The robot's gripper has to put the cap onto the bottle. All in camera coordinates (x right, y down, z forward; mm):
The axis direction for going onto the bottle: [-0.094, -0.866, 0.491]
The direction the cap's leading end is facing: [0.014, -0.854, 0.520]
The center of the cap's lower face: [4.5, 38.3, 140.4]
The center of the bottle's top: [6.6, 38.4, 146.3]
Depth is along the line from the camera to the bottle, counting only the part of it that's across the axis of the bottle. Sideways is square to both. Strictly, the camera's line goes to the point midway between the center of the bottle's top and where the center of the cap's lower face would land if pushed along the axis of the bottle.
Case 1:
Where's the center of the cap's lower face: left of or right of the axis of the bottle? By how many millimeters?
Left, 2.0 mm
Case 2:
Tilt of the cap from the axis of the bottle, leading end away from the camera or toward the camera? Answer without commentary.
Away
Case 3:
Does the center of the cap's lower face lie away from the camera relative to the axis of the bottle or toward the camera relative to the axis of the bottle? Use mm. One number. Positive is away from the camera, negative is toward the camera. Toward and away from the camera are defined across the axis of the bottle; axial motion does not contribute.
-5.3
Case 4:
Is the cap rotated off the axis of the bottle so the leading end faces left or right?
Right
